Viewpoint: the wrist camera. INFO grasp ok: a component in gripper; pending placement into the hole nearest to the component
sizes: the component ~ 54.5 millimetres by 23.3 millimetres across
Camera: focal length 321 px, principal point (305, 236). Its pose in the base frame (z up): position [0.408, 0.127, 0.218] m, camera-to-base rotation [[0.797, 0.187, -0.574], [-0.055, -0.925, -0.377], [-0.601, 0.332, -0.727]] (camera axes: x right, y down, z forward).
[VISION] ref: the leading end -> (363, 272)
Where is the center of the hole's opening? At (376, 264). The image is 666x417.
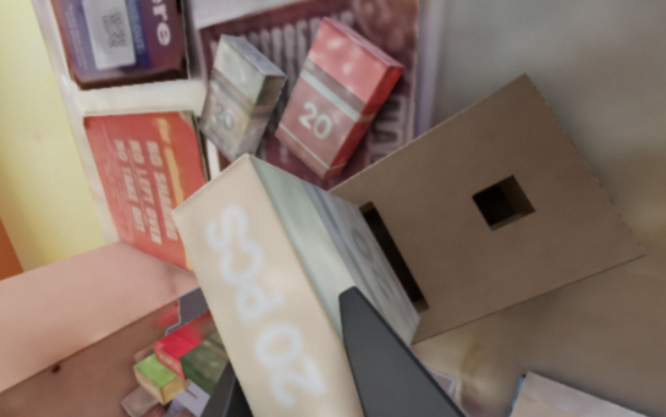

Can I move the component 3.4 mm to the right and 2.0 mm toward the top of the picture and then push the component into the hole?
Not yet. Tilt the component's rear end 3° to the right and 4° toward the bottom of the picture, pivoting on its leading end. Roll it 2° clockwise, as seen from its rear end. Then make that move, and slide it straight in.
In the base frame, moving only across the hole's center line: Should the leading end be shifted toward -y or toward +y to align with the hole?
+y
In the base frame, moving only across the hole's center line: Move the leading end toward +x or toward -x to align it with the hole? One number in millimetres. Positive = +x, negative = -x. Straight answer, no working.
2.9
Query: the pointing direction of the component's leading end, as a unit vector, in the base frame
[-0.19, -0.40, -0.89]
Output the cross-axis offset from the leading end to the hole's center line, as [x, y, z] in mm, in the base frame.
[2.9, 2.1, -1.7]
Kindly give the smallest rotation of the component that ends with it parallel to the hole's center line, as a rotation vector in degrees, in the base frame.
[3, 3, -2]
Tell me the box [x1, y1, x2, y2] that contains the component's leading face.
[313, 205, 421, 342]
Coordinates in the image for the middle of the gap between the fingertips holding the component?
(303, 333)
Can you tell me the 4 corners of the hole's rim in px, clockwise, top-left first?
(327, 225), (371, 200), (430, 308), (381, 328)
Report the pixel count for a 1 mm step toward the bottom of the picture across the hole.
2.1
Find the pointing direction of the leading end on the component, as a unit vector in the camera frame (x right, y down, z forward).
[0.40, 0.04, 0.91]
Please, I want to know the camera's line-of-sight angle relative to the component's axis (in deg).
14
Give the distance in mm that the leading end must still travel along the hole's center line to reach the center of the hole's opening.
Hard to tell when looking along the axis: probably 4 to 21 mm. A look from the side would help.
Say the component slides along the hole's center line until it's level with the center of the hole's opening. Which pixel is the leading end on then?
(369, 268)
